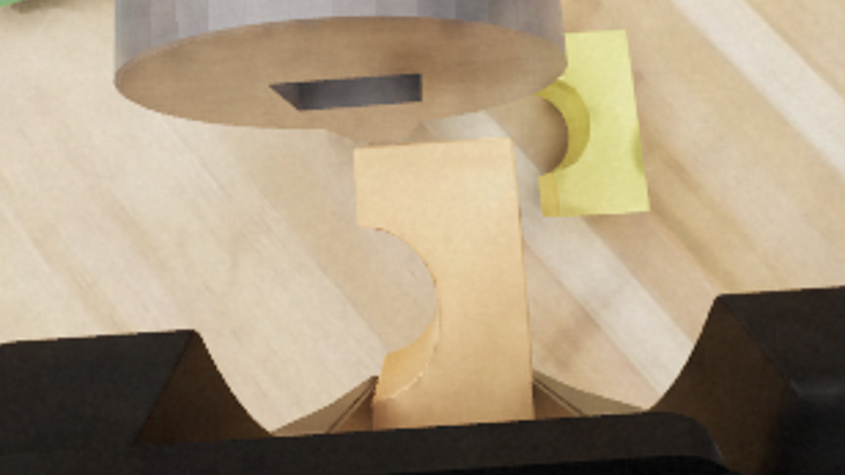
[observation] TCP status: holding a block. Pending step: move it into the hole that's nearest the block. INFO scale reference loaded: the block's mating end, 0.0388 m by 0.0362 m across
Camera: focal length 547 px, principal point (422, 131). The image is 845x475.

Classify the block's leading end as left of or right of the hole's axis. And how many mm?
Right, 21.1 mm
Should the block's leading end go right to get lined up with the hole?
No
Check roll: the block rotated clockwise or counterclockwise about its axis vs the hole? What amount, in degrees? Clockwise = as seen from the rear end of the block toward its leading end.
Counterclockwise, 1.5°
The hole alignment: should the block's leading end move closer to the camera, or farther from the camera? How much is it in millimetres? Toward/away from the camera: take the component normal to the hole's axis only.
Hard to tell from this view: somewhere between 6.0 mm farther and 20.0 mm farther. I'd look again from closer, or from another side.
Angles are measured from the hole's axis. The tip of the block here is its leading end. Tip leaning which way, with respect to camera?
Toward the camera.
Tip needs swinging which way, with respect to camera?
Away from the camera.
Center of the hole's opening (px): (353, 94)
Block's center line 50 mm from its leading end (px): (446, 334)
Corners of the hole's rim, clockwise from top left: (266, 84), (421, 72), (422, 102), (298, 111)
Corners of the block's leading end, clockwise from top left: (351, 147), (513, 135), (496, 142), (369, 151)
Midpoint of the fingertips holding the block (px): (446, 384)
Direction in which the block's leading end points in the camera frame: [-0.07, -1.00, 0.07]
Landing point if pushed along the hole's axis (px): (428, 82)
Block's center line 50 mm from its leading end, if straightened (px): (448, 338)
